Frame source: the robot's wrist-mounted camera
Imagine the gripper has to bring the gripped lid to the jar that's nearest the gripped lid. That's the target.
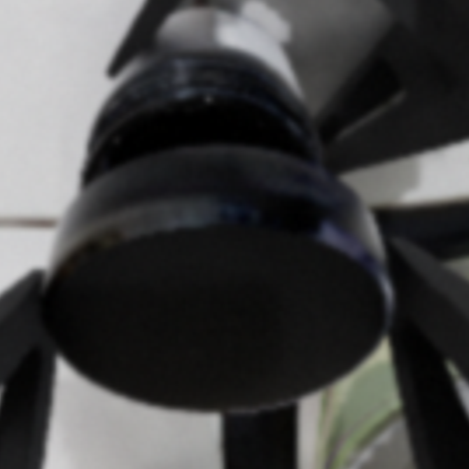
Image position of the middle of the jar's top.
(201, 216)
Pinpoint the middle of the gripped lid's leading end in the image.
(216, 269)
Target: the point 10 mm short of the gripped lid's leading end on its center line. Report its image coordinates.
(218, 309)
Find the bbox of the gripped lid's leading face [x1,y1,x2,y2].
[54, 143, 378, 355]
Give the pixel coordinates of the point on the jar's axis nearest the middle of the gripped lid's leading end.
(199, 272)
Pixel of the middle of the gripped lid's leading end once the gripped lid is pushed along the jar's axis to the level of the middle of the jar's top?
(216, 213)
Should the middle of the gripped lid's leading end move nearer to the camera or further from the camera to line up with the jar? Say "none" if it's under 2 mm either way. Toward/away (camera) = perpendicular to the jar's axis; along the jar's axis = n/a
none
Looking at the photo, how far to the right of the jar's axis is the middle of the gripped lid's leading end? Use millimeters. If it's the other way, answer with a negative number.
3.5
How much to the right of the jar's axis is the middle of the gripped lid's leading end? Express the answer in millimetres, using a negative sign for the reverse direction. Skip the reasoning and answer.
3.5
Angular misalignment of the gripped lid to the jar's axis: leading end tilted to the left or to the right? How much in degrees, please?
left, 1.7°
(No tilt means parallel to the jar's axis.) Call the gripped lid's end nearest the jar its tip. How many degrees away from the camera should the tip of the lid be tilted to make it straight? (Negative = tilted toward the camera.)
15.2°
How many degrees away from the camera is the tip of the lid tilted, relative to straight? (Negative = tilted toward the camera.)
-15.2°
